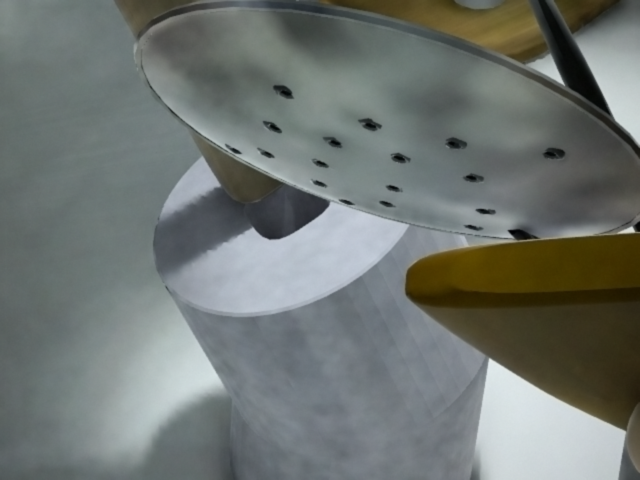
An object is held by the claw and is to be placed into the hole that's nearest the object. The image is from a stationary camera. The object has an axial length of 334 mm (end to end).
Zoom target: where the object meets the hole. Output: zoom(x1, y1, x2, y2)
zoom(80, 0, 460, 380)
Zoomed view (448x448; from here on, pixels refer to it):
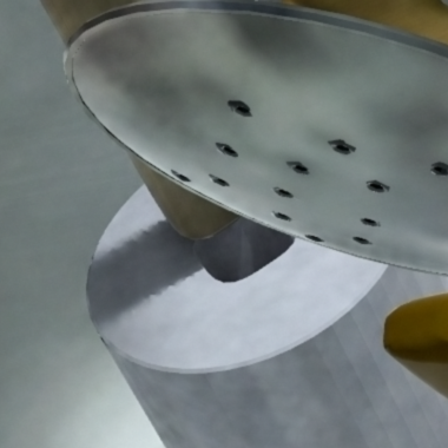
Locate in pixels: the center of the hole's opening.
(244, 240)
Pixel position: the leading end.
(214, 209)
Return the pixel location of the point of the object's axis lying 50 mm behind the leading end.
(113, 30)
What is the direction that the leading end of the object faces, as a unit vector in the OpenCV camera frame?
[0.36, 0.66, 0.66]
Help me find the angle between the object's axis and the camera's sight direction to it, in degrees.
50°
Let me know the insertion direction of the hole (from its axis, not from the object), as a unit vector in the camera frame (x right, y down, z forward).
[0.35, 0.67, 0.65]
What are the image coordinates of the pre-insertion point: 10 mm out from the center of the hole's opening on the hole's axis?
(225, 205)
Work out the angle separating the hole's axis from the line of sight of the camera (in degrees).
50°
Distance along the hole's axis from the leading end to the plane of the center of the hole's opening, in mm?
4 mm
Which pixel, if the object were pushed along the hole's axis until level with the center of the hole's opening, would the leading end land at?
(221, 222)
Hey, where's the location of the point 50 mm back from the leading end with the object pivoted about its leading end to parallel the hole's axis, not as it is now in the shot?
(117, 26)
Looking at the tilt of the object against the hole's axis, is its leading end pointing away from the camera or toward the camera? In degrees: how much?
away, 1°
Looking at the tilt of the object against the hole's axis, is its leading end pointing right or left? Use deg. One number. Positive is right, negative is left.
+1
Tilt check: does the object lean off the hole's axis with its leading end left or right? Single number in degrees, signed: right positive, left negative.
+1
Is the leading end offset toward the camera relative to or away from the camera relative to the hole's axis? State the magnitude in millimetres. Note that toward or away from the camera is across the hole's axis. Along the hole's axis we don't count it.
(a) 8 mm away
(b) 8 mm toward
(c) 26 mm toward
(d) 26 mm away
a
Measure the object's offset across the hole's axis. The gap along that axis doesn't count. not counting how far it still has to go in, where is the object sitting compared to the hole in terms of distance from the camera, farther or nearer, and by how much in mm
farther, 8 mm
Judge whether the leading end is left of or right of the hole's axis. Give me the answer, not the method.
left
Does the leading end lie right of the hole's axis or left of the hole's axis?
left
